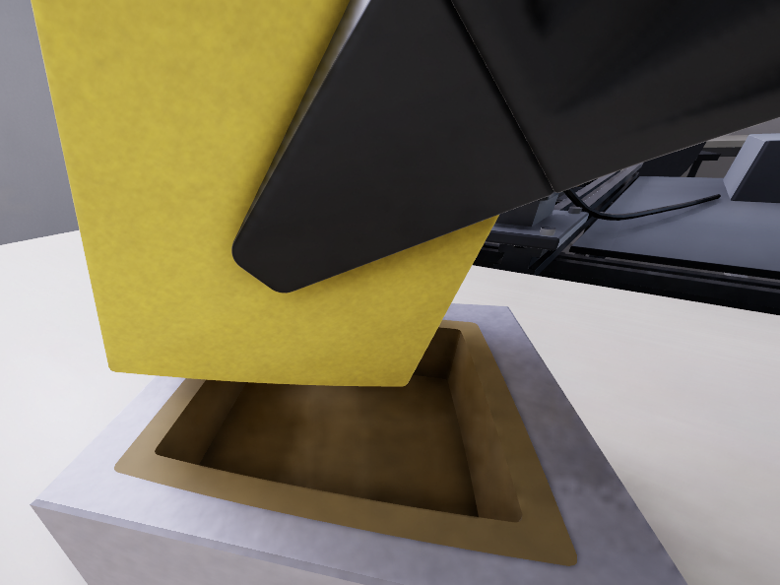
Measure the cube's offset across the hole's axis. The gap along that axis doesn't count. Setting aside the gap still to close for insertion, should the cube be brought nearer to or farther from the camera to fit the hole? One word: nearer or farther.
nearer

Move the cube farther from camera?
No

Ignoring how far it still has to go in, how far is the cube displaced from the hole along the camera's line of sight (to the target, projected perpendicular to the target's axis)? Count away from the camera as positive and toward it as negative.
+19.3 mm

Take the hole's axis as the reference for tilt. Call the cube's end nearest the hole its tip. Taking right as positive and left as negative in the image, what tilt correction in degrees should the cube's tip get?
11.8°

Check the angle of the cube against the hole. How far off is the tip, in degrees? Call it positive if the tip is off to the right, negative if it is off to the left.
-11.8°

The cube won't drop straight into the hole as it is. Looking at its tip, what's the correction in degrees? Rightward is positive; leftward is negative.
+11.8°

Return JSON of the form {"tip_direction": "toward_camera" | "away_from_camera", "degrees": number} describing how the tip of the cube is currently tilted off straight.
{"tip_direction": "away_from_camera", "degrees": 7.1}

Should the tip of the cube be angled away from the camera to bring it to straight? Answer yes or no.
no

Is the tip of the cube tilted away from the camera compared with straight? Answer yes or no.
yes

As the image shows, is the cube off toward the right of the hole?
No

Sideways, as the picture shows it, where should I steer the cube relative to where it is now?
Further right

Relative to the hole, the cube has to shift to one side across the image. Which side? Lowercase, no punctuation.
right

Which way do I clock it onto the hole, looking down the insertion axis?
Clockwise

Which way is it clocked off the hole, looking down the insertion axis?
Counterclockwise

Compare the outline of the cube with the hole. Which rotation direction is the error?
Counterclockwise
